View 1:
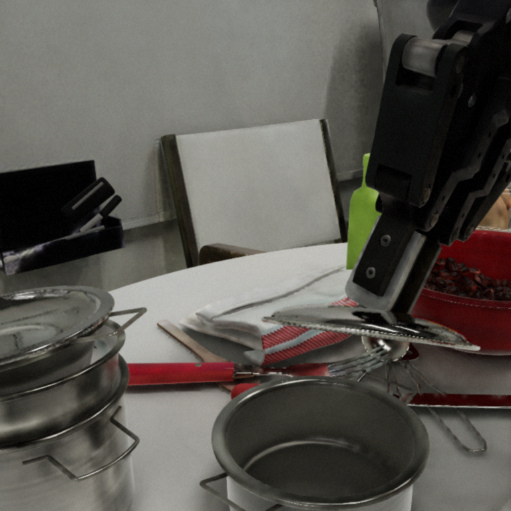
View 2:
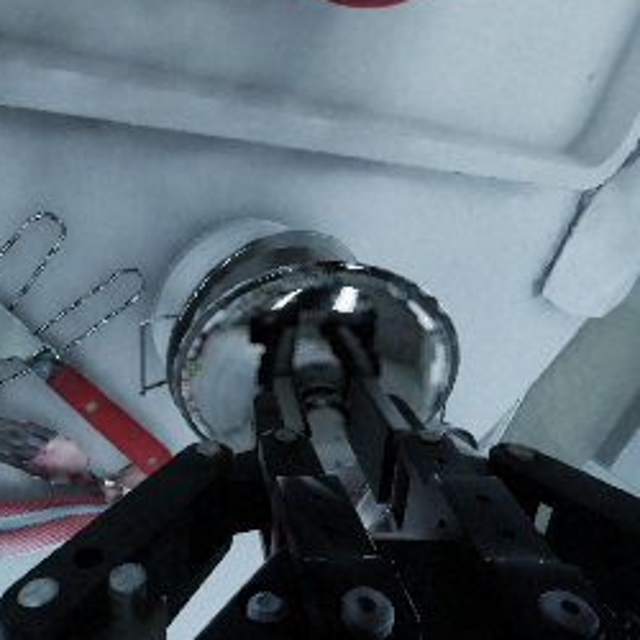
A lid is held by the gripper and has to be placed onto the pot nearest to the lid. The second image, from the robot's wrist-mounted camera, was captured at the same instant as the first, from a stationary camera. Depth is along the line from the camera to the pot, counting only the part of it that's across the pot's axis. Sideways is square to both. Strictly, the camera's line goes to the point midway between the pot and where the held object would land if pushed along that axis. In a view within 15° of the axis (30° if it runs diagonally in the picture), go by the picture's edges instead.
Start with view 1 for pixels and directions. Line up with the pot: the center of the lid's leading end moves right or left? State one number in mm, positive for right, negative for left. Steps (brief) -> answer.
Leading end at (366,336), pot at (318,429)
Gap along the axis ≈ 45.8 mm
Pushed straight on, it lands at (362,424)
Its miss has a component of 44.0 px right
Scale that way ≈ 2.17 px/mm
Offset = 44.0 / 2.17 = 20.3 mm
So: -20.3

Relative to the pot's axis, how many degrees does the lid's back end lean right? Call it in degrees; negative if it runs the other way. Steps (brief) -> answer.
Leading end at (366,336)
10 mm back along its center line: (369,314)
If it were straight, that would be at (367,316)
The difference has a component of 2.1 px right
At about 2.3 px/mm, that's 2.1 / 2.3 = 0.9 mm
Its back end leans asin(0.9 / 10) = 5° that way, so its leading end points left
So: 5

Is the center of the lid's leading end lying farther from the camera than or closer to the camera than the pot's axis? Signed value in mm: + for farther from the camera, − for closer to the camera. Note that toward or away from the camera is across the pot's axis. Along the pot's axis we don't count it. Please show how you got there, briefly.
View 1: leading end at (366,336), pot at (318,429)
View 2: leading end at (313,381), pot at (276,344)
Let g be the gap along the axis, d the offset away from view 1's camera, and s the offset to the right in view 1
s ≈ 20.3 mm
In view 1 it looks 40.5 mm out along the axis: 0.82 g + 0.57 d - 0.02 s = 40.5
In view 2 it looks 0.5 mm across the axis (down is positive): 0.97 d - 0.25 s = 0.5
Solving: g = 45.9 mm, d = 5.7 mm
So: 5.7

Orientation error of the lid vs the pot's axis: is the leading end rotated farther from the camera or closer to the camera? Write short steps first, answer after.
If it were straight, the lid would be seen about 64° from end-on
It's seen about 90° from end-on
Its back end leans 90 - 64 = 26° farther from the camera, so its leading end points closer to the camera
So: Closer
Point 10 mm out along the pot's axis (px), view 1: (319,410)
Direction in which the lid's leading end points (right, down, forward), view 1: [-0.14, 0.98, -0.11]
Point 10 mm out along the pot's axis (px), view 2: (289,356)
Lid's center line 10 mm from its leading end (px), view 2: (317,402)
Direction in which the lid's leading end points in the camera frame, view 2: [-0.01, -0.65, 0.76]
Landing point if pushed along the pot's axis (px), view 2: (248,320)

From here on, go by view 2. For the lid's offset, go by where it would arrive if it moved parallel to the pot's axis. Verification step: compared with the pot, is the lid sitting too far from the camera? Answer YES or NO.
NO
